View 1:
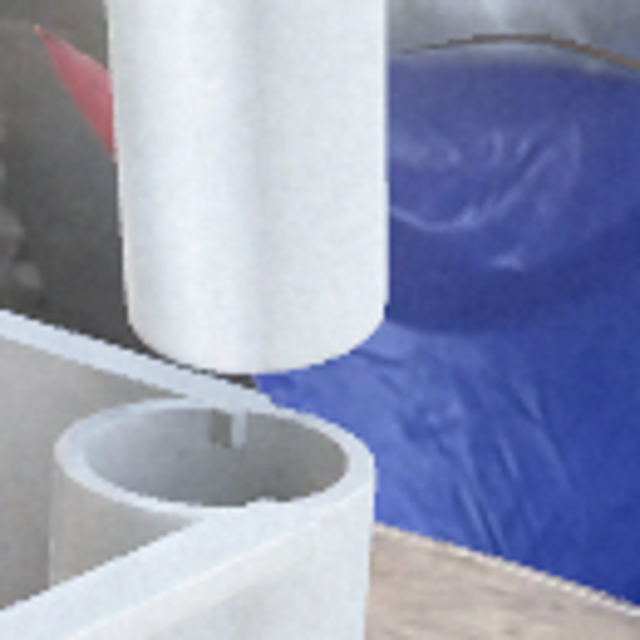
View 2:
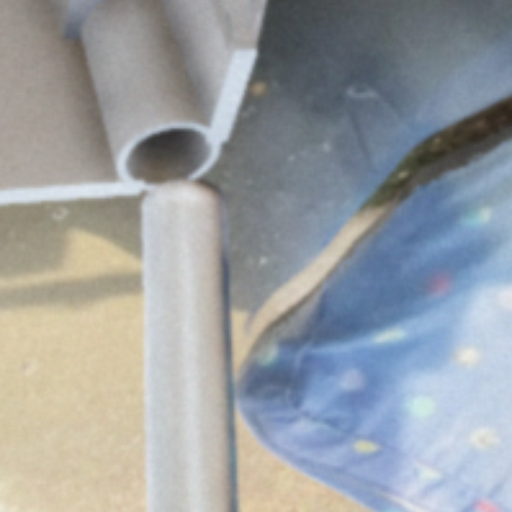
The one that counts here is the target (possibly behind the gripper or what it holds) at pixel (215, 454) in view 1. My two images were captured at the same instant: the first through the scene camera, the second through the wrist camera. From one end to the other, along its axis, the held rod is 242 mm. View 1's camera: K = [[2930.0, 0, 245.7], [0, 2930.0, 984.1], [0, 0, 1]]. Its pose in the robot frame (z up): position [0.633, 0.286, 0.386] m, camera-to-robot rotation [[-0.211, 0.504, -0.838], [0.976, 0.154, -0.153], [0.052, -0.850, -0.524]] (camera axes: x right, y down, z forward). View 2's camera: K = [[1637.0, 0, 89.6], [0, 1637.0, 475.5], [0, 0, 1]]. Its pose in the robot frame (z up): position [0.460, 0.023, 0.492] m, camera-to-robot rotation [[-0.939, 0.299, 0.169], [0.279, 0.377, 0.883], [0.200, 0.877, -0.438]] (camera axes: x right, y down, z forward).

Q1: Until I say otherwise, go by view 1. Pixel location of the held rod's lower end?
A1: [256, 309]
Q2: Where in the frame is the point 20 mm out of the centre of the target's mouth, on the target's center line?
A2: [232, 99]
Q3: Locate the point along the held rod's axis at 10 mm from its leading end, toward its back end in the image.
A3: [250, 140]
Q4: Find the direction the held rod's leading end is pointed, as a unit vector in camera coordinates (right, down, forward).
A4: [0.03, 0.74, 0.67]
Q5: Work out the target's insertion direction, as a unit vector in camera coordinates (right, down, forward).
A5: [-0.05, 0.85, 0.52]
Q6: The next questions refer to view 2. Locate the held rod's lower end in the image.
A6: [184, 202]
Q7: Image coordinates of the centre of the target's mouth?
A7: [168, 157]
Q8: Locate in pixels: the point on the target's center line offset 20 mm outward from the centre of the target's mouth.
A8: [195, 252]
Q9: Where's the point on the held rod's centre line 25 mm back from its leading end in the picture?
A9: [187, 329]
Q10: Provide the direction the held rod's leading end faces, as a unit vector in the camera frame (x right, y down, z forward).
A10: [0.00, -0.90, 0.43]
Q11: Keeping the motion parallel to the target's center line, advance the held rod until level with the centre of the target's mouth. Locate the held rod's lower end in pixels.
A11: [173, 162]
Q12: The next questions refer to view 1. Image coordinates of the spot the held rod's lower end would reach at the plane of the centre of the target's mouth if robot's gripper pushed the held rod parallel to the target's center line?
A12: [248, 455]
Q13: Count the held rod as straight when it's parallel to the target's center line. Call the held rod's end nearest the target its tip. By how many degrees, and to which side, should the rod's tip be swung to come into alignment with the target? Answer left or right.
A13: 5 degrees, left
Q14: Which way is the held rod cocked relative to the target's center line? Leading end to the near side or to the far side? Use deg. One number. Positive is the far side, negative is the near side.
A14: 11
